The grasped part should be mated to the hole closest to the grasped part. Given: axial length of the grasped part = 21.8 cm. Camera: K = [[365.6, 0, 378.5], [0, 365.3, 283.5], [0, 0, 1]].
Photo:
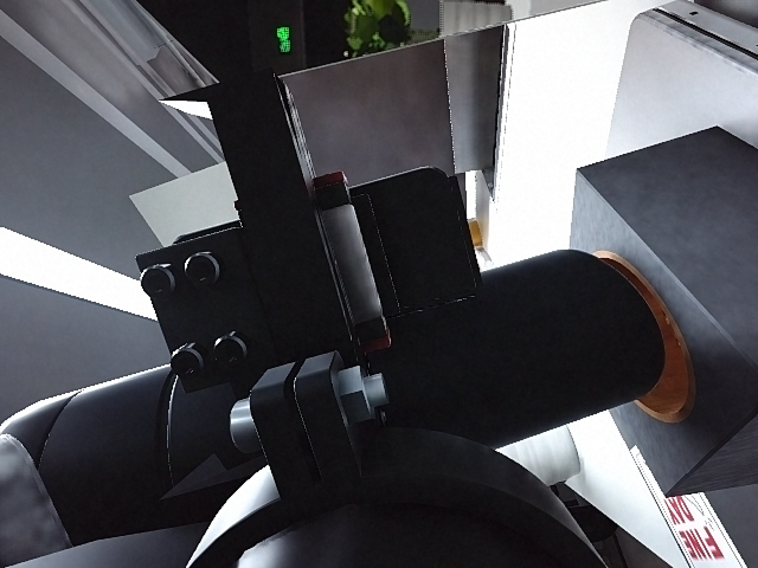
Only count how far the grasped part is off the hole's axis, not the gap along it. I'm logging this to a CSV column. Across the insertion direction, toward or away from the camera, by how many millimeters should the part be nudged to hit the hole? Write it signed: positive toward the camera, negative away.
-5.5
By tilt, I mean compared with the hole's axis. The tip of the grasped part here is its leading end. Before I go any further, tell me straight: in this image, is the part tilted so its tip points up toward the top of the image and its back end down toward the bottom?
Yes
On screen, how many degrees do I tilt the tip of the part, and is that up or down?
5°, down
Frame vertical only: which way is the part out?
Toward the top
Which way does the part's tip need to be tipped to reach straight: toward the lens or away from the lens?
Toward the lens, by 15°.
